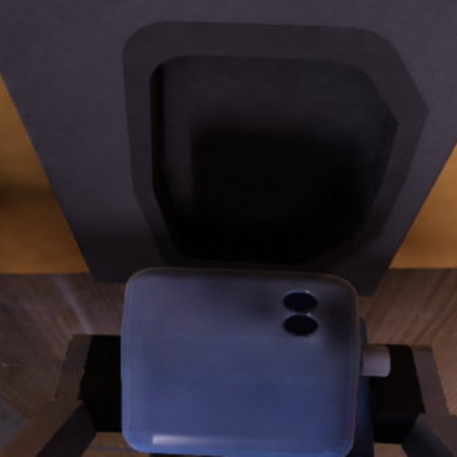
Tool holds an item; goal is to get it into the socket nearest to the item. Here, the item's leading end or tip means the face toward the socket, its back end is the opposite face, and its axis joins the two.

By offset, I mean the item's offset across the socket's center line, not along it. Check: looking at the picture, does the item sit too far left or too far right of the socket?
Too far left
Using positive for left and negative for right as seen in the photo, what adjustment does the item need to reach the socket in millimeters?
-2.8 mm
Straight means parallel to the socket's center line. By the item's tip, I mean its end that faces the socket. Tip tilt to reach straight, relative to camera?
11° away from the camera.
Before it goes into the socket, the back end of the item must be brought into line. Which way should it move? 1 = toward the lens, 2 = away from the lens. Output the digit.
1
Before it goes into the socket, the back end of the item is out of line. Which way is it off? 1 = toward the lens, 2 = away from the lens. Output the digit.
2
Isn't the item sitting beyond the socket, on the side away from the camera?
Yes
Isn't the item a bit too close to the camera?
No
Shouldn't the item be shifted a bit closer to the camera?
Yes
